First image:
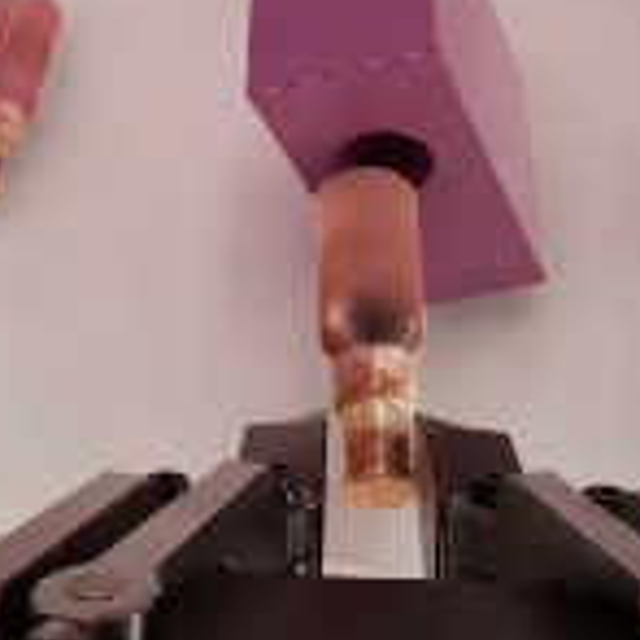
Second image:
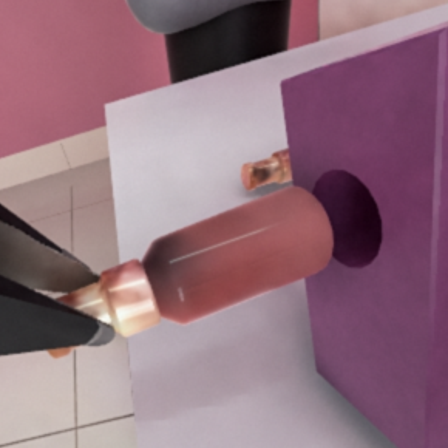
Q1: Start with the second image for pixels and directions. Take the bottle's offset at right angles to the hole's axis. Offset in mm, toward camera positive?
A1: -4 mm

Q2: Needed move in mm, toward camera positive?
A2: 4 mm

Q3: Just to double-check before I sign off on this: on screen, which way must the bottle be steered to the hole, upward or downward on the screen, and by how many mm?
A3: Downward, 1 mm

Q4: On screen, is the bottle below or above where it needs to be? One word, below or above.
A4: above
